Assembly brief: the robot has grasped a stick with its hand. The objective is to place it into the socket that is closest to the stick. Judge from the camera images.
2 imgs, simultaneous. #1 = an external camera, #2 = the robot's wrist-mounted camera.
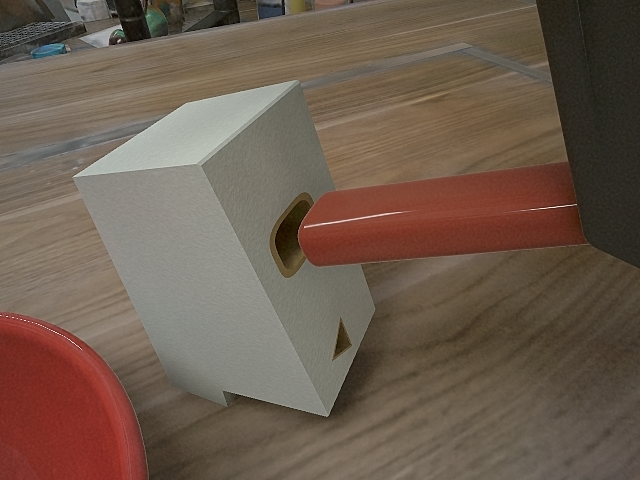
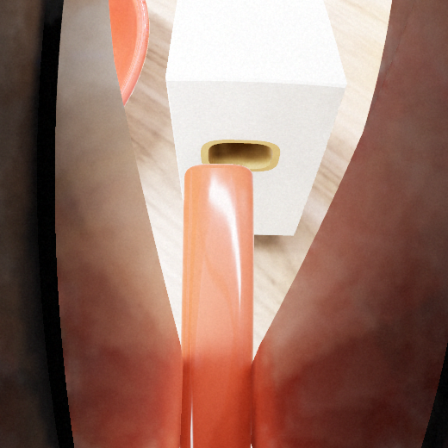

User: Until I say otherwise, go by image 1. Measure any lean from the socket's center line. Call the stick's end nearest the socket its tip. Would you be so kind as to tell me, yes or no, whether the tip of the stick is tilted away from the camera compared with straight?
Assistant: Yes

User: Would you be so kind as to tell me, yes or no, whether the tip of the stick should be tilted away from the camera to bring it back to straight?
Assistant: No

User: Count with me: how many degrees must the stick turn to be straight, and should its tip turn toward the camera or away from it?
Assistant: 2 degrees, toward the camera.

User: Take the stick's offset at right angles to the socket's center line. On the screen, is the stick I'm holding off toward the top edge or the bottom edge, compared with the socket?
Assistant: top

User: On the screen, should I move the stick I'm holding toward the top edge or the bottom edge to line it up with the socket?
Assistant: bottom

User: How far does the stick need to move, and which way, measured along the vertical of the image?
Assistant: 1.1 mm toward the bottom

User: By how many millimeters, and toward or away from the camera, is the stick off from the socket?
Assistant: 9.4 mm toward the camera.

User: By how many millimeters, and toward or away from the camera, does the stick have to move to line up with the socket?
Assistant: 9.4 mm away from the camera.

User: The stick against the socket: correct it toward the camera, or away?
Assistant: away

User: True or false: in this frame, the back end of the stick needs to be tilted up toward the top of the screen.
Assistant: False

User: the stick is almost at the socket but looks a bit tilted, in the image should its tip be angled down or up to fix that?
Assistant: its tip should be angled up.
